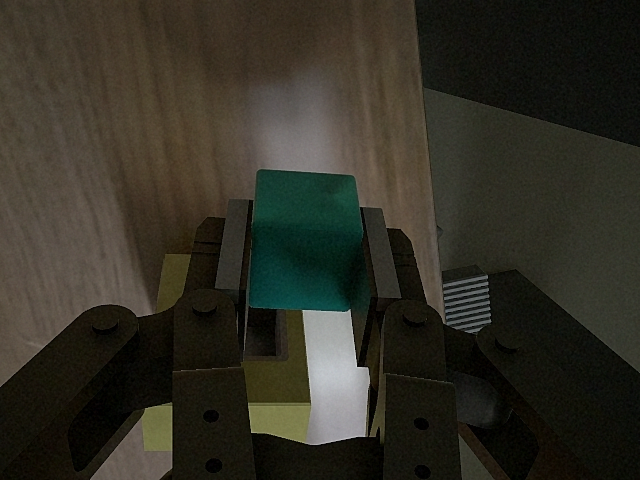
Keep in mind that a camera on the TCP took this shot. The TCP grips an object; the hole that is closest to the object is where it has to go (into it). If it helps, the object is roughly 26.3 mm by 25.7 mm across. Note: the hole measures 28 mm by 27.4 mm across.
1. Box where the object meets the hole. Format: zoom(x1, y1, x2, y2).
zoom(200, 150, 530, 480)
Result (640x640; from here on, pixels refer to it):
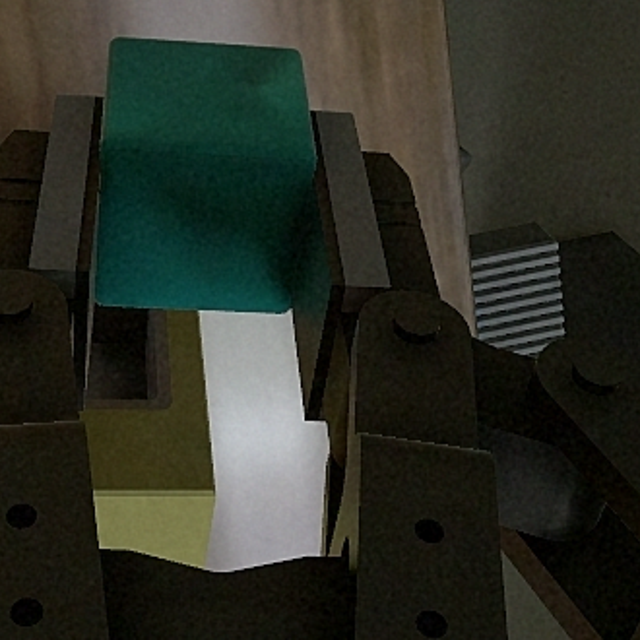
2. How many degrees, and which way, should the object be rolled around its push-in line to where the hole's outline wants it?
3.0° counterclockwise.
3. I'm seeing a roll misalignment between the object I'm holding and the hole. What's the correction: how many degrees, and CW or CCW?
3.0° CCW
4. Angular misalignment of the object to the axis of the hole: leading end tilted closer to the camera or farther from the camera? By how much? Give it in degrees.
closer, 0.9°
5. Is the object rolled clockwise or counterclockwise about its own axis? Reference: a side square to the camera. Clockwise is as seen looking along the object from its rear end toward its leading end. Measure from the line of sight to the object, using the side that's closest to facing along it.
counterclockwise
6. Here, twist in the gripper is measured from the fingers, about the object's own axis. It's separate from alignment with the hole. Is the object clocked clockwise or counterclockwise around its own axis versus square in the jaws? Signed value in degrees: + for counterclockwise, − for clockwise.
0.1
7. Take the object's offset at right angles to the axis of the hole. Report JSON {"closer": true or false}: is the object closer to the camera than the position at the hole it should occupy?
{"closer": true}
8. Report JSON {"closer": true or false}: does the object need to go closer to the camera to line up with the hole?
{"closer": false}
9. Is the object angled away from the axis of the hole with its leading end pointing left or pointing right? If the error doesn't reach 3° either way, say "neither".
neither
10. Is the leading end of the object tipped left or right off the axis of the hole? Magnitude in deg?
right, 0.8°
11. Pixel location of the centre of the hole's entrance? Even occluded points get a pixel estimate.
(65, 333)
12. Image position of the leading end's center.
(191, 251)
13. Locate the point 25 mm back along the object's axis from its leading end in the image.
(207, 102)
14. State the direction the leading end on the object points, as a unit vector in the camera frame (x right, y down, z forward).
[-0.10, 0.79, 0.60]
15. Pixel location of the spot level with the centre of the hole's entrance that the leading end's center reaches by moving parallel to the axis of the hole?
(175, 381)
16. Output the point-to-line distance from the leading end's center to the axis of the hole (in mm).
19 mm
